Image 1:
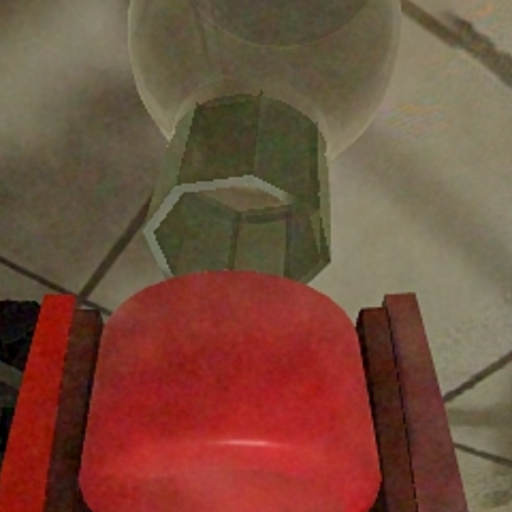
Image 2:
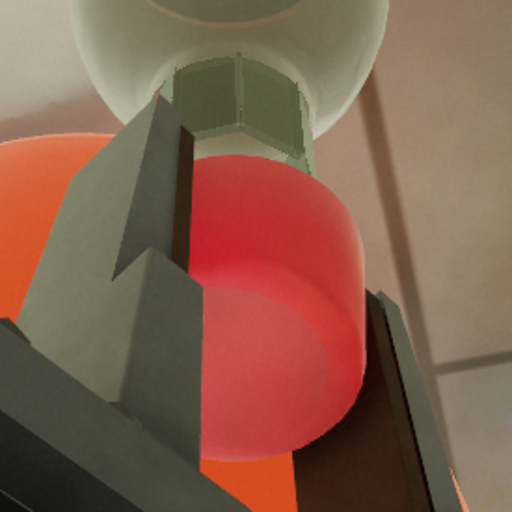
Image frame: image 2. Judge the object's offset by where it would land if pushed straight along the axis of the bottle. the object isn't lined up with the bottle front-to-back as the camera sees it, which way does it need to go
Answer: back, away from the camera

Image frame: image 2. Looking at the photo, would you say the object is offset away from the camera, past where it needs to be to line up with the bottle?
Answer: No

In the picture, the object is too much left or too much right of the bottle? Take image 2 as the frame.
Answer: Too much right

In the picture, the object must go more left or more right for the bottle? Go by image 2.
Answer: More left

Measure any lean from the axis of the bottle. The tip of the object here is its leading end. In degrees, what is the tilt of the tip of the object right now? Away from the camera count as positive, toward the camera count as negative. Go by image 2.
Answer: +3°

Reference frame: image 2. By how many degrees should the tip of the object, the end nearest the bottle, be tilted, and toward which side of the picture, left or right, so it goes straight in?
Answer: 5° to the left

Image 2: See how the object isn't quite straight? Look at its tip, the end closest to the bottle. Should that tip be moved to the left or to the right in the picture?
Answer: Left

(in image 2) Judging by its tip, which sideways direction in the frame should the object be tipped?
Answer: Left
